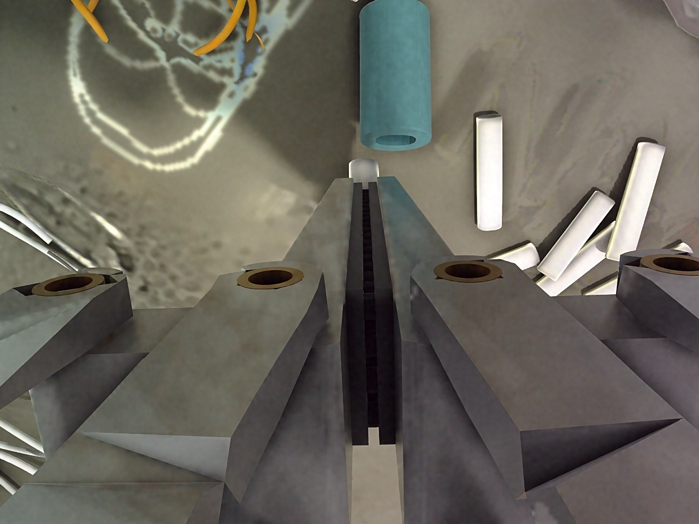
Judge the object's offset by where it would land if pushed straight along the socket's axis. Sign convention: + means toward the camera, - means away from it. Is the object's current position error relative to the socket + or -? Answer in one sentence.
The error is -.

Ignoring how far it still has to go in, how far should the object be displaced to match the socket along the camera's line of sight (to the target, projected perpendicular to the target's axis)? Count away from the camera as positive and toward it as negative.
-4 mm

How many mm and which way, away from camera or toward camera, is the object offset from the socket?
4 mm away from the camera.

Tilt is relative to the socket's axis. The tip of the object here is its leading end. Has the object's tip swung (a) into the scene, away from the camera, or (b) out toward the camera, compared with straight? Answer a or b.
a

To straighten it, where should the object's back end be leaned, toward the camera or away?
It should be leaned away from the camera.

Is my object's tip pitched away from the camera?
Yes.

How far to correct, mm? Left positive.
-8 mm

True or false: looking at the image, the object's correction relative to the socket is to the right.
True

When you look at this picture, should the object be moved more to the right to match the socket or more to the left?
right
